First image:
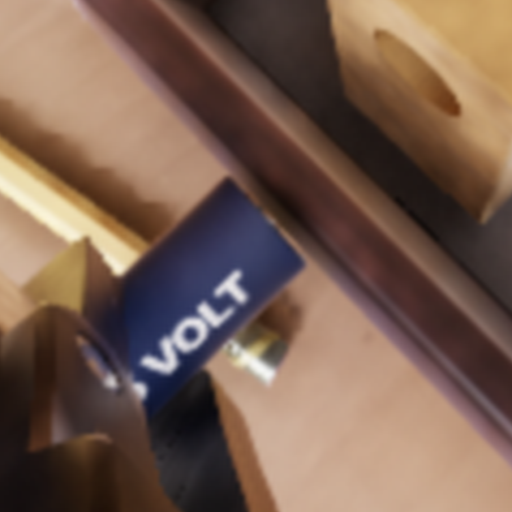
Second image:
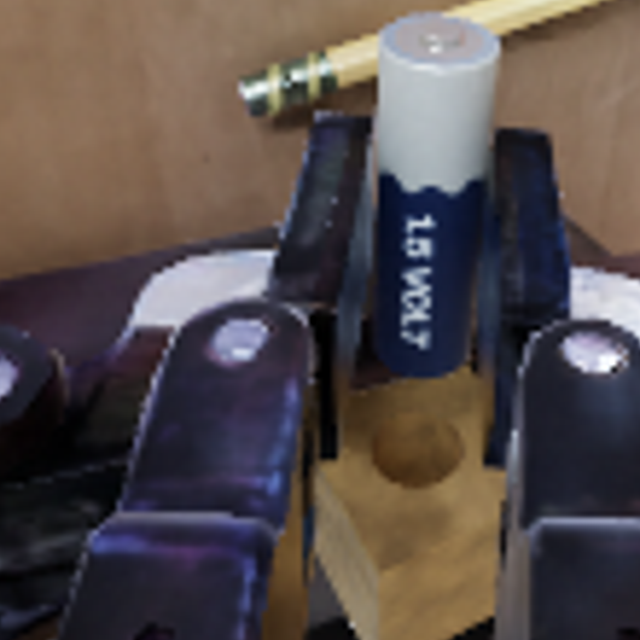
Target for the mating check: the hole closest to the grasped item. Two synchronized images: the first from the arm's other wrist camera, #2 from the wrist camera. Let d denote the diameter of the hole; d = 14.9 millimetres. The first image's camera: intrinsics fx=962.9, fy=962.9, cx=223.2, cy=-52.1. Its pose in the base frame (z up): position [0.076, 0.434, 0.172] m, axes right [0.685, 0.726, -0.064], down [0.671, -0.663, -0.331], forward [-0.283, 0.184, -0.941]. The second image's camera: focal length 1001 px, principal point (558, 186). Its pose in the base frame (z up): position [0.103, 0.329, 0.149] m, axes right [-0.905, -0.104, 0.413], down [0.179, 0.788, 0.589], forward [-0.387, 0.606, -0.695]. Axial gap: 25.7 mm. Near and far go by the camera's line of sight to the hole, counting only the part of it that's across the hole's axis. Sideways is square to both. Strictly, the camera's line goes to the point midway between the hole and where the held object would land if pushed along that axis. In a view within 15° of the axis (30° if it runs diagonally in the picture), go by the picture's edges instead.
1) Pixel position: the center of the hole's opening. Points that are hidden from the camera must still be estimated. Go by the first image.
(416, 72)

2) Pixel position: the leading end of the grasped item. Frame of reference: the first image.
(268, 218)

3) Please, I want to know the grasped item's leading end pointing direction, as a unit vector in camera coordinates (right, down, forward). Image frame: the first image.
[0.74, -0.66, 0.14]

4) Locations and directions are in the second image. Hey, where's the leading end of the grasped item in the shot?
(424, 345)

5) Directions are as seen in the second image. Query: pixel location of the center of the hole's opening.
(417, 448)

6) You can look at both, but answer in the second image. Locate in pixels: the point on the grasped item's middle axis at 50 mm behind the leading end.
(440, 33)

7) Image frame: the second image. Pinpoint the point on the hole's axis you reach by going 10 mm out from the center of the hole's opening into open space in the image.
(419, 407)

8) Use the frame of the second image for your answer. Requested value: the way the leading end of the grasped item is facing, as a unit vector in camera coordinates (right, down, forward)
[-0.11, 0.81, 0.57]

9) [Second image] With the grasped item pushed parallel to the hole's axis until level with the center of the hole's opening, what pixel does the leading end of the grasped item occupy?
(419, 456)

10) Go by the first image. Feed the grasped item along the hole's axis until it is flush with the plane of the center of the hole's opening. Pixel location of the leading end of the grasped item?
(419, 71)

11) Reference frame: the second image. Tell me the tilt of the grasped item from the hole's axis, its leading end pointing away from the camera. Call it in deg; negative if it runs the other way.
-2

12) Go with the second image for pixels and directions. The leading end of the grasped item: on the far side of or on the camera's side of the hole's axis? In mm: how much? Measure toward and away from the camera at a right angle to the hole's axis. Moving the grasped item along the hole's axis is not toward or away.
camera's side, 1.5 mm

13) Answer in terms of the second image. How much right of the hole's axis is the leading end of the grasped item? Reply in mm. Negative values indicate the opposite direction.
+0.3

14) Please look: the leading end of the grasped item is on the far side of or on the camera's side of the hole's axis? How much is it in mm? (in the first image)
camera's side, 1.6 mm
